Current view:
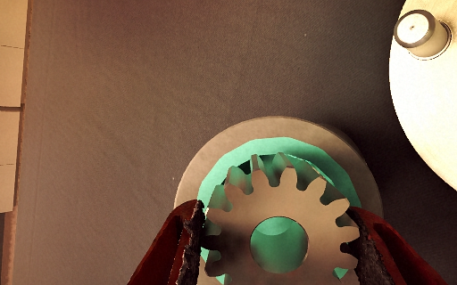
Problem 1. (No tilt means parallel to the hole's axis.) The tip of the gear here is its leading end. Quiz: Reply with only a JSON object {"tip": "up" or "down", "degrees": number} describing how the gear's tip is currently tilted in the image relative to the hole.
{"tip": "up", "degrees": 8}
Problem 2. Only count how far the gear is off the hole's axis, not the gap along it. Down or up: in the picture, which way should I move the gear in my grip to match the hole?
down
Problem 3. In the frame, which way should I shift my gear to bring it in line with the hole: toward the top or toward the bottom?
bottom
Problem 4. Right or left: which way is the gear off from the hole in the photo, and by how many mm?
Left, 2 mm
